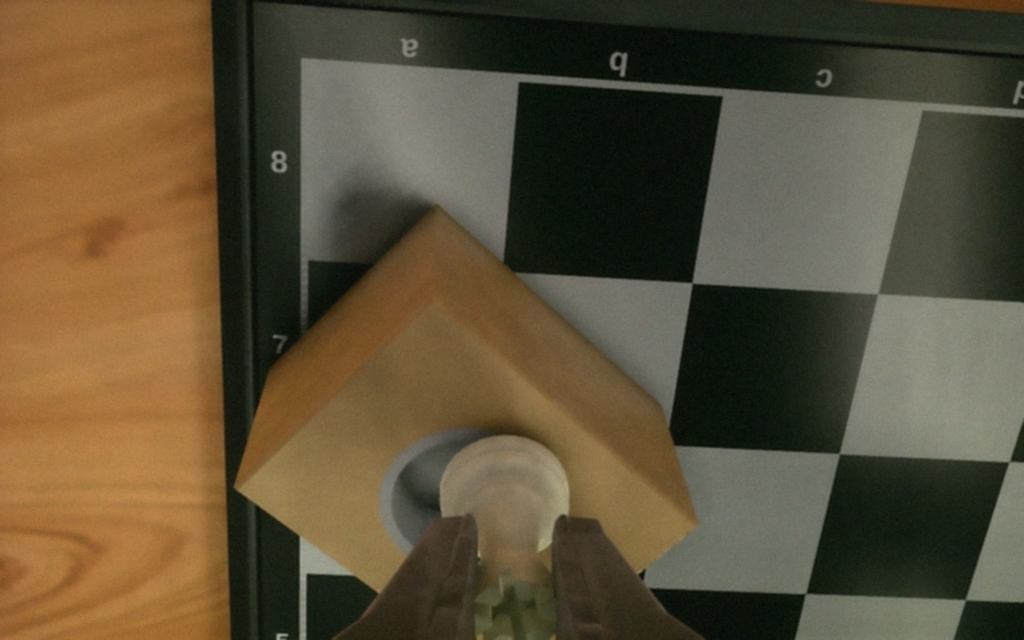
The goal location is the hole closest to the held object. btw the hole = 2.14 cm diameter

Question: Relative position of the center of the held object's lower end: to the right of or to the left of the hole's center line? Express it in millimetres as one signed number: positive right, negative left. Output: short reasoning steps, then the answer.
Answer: Leading end at (503, 488), hole at (466, 503)
Gap along the axis ≈ 2.5 mm
Pushed straight in, it lands at (503, 478)
Its miss has a component of 38.2 px right
Scale that way ≈ 7.01 px/mm
Offset = 38.2 / 7.01 = 5.4 mm
=> 5.4

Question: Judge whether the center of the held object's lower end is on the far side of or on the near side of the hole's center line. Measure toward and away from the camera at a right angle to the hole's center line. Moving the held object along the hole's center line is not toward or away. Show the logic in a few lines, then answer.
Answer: Leading end at (503, 488), hole at (466, 503)
Gap along the axis ≈ 2.5 mm
Pushed straight in, it lands at (503, 478)
Its miss has a component of 22.7 px to the near side
Scale that way ≈ 5.86 px/mm
Offset = 22.7 / 5.86 = 3.9 mm
=> near side
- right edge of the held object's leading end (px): (567, 485)
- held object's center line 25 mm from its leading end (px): (513, 605)
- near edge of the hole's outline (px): (462, 439)
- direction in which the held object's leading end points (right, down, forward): [-0.05, -0.43, 0.90]
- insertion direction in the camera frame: [-0.04, -0.43, 0.90]
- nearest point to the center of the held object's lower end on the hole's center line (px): (466, 513)
